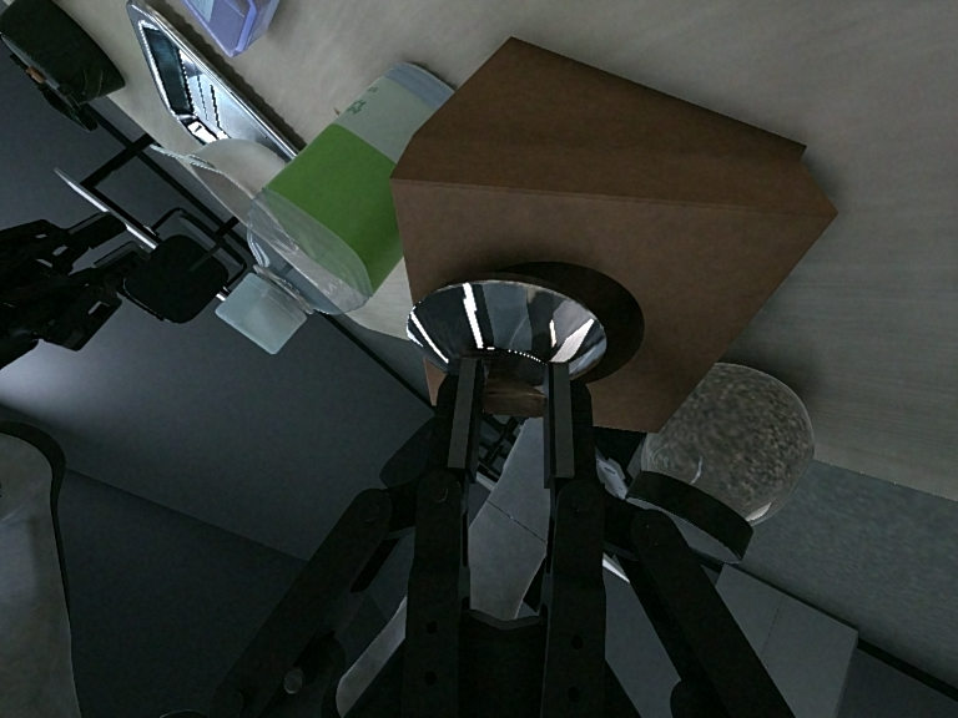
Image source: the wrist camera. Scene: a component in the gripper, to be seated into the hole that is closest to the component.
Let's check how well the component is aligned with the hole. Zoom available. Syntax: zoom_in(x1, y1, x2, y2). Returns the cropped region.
zoom_in(310, 70, 730, 490)
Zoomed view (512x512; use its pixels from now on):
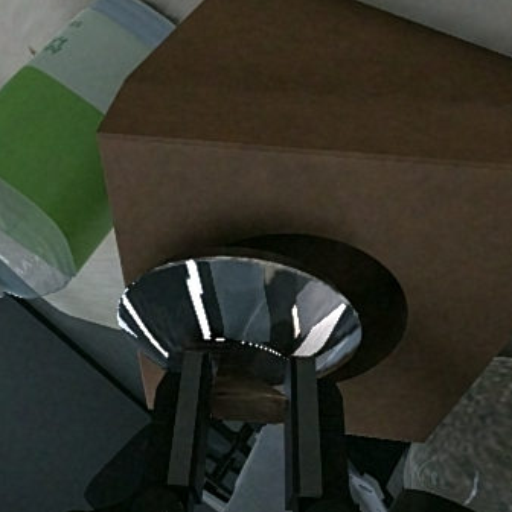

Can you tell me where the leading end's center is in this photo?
[238, 317]

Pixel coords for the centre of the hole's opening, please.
[284, 325]

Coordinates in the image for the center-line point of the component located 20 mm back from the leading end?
[232, 369]

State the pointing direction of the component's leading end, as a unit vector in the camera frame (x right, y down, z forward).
[0.13, -0.87, 0.47]

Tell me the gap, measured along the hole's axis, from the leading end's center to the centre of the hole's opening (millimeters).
6

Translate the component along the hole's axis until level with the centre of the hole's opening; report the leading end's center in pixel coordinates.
[240, 304]

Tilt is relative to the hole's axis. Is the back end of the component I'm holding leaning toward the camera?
No.

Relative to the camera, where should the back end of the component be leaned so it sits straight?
Toward the camera

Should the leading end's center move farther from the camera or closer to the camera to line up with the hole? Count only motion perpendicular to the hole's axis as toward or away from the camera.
Farther

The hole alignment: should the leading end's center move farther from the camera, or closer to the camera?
Farther

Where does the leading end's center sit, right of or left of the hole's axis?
Left
